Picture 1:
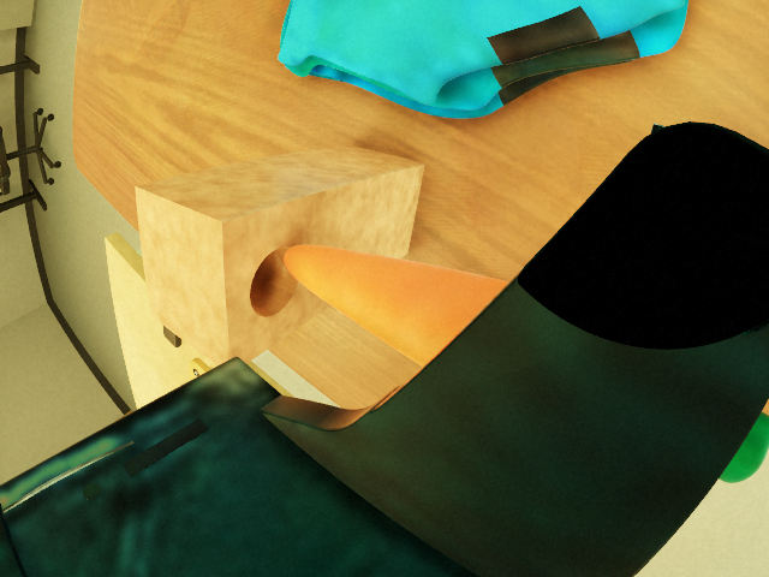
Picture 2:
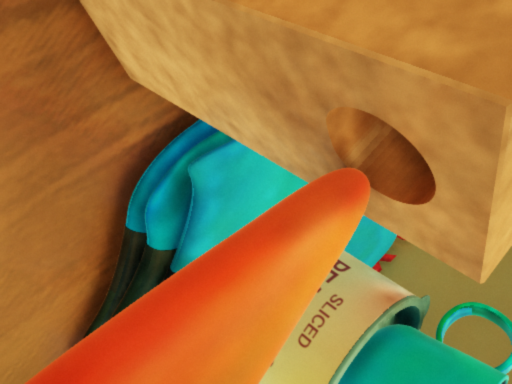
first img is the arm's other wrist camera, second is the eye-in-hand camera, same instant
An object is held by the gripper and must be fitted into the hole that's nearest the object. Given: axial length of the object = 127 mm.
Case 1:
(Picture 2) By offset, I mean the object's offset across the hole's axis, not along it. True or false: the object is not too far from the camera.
False
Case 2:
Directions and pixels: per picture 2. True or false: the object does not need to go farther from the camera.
True
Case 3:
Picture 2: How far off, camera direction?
7.5 mm too far from the camera.
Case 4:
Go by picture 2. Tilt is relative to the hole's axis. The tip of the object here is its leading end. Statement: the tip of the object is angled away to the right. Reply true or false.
true
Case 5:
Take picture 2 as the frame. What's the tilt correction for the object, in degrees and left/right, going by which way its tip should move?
3° left
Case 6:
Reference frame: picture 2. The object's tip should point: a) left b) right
a
